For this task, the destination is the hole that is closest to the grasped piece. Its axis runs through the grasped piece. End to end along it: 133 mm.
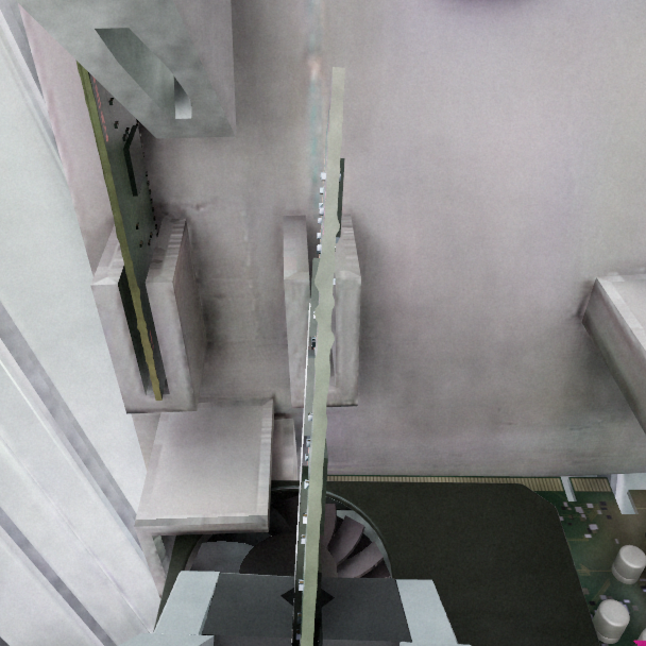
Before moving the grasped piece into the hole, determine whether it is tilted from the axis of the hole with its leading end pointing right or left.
right
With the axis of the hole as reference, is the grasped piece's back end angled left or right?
left
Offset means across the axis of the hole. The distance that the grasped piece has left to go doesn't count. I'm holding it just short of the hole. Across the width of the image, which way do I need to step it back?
To the left.
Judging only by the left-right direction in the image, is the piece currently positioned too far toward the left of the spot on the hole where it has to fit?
No
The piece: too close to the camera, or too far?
Too far
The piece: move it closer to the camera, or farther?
Closer
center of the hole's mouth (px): (158, 83)
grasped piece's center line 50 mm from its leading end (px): (311, 503)
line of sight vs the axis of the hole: 74.0°
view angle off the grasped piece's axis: 74.9°
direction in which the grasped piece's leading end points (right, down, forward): [0.06, -1.00, -0.03]
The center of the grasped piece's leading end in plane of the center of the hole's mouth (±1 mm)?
yes
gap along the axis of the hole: 0.9 mm
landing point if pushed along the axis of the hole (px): (333, 100)
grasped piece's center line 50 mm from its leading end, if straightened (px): (347, 502)
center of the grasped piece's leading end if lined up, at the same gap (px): (158, 91)
